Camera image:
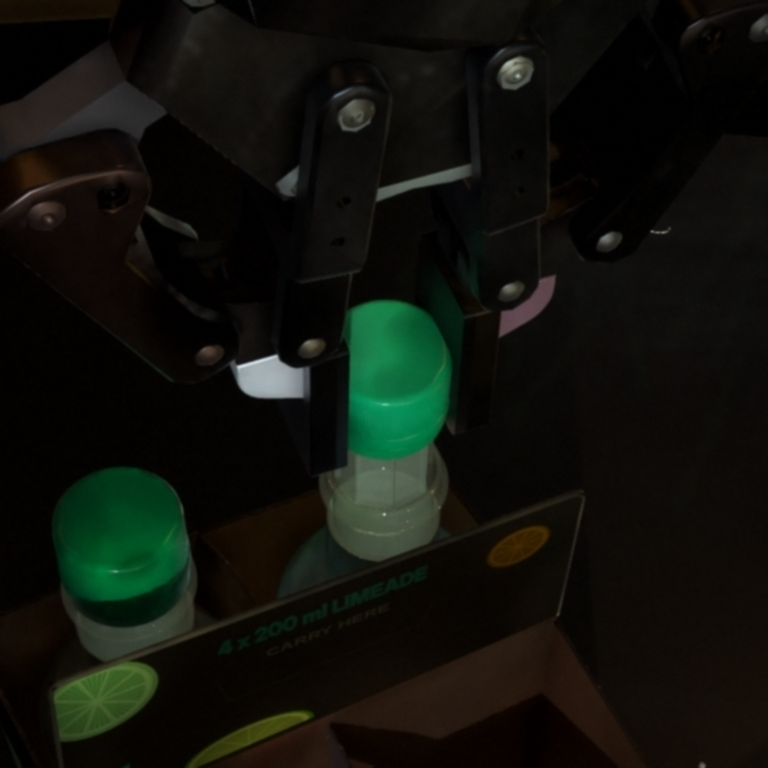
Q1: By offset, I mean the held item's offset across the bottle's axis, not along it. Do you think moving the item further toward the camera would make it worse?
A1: No
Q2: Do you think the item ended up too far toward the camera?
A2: No
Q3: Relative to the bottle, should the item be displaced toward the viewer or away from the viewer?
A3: Toward the viewer
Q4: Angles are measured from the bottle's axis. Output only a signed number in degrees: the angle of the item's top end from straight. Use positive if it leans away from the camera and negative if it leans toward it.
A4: -6
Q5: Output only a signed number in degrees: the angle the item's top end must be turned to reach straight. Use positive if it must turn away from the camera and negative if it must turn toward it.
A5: 6
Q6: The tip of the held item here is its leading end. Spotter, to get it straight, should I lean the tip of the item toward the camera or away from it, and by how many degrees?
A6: Toward the camera, 6°
